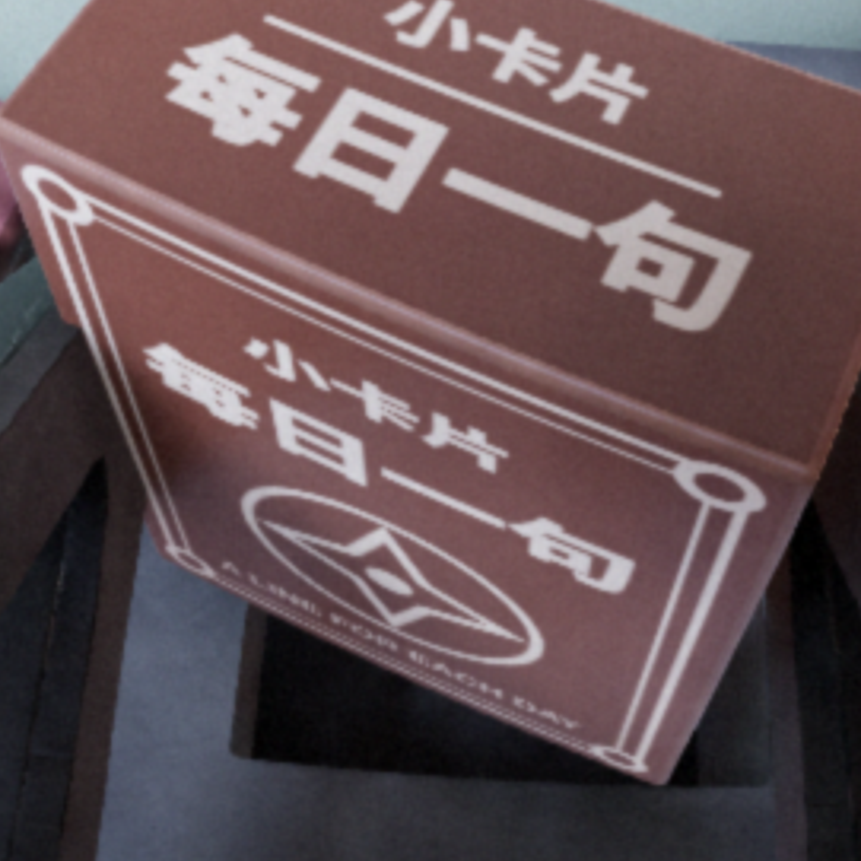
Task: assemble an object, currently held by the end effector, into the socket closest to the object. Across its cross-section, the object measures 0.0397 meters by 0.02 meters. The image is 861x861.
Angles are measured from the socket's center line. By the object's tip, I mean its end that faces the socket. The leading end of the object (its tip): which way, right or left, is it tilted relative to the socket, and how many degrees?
Right, 4°
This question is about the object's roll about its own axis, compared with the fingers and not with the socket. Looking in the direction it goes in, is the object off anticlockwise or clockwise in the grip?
clockwise
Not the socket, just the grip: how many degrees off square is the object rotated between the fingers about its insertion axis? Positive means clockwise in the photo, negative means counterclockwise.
24°
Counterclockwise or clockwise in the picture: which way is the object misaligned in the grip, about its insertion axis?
clockwise
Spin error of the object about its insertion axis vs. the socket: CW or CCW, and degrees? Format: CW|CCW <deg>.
CW 23
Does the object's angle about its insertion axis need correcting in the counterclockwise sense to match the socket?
Yes.
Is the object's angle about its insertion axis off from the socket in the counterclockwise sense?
No.
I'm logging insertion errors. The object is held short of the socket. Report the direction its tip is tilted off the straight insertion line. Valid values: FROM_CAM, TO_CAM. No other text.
FROM_CAM
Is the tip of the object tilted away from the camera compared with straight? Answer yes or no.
yes
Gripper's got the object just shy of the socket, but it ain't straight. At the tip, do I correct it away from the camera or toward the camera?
Toward
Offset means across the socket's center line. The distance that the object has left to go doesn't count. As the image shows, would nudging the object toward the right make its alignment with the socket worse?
No
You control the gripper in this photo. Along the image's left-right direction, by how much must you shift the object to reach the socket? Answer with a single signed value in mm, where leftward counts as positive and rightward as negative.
-5.1 mm
